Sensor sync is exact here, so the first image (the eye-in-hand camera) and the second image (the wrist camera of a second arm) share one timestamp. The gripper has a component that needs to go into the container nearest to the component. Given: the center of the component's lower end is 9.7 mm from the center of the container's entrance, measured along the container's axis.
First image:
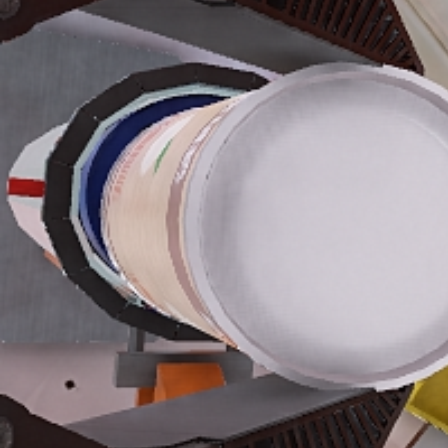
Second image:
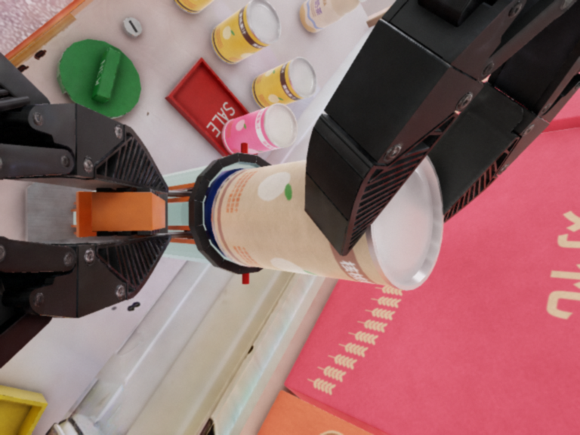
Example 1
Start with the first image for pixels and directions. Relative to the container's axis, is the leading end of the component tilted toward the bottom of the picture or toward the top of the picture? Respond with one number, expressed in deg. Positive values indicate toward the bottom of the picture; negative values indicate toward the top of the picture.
1

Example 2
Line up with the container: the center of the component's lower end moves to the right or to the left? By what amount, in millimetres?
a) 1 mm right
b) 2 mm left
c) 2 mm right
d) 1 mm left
b

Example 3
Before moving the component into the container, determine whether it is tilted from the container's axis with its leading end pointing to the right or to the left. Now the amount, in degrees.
left, 1°

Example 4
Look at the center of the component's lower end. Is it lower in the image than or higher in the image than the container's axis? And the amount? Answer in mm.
lower, 4 mm

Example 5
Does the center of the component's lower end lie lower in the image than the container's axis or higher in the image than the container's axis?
lower
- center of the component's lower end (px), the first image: (233, 218)
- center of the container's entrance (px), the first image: (214, 204)
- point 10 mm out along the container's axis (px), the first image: (223, 205)
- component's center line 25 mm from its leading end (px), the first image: (257, 220)
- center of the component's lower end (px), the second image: (253, 217)
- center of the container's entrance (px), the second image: (248, 213)
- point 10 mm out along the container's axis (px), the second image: (257, 212)
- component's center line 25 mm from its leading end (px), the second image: (280, 217)
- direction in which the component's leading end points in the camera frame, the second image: [-0.70, 0.01, 0.72]
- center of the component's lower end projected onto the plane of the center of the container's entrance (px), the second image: (244, 217)
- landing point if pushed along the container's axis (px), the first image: (225, 217)

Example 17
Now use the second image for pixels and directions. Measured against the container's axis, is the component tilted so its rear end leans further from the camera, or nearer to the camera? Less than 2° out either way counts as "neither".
neither

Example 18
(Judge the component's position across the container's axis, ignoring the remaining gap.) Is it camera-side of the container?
Yes.

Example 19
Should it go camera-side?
No.
